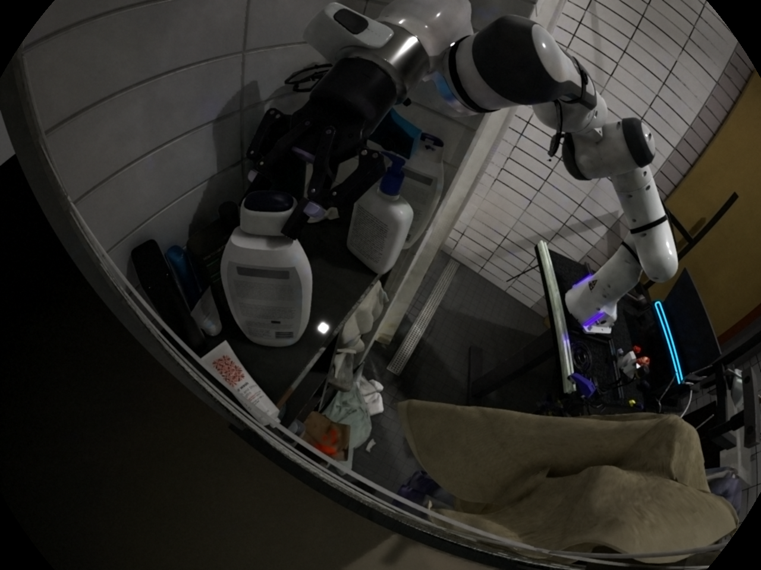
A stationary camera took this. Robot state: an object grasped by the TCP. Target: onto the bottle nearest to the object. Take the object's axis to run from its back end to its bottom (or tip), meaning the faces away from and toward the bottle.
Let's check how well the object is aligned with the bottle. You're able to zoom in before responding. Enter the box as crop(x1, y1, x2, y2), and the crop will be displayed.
crop(190, 160, 330, 300)
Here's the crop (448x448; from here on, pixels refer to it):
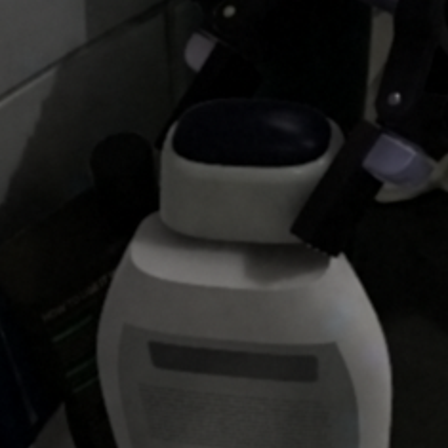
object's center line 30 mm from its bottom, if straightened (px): (256, 121)
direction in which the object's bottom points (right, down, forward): [-0.19, 0.52, 0.83]
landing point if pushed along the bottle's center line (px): (259, 214)
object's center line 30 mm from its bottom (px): (250, 125)
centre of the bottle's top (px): (231, 245)
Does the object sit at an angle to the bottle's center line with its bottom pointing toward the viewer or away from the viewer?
away
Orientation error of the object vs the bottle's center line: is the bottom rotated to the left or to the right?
right
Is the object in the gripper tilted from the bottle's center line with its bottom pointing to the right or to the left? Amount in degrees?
right, 4°
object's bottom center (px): (258, 200)
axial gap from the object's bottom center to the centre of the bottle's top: 6 mm
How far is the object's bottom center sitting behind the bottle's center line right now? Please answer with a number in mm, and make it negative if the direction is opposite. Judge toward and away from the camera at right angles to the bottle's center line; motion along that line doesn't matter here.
12
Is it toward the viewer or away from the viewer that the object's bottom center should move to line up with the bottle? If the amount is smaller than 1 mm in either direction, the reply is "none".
toward
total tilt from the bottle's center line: 5°
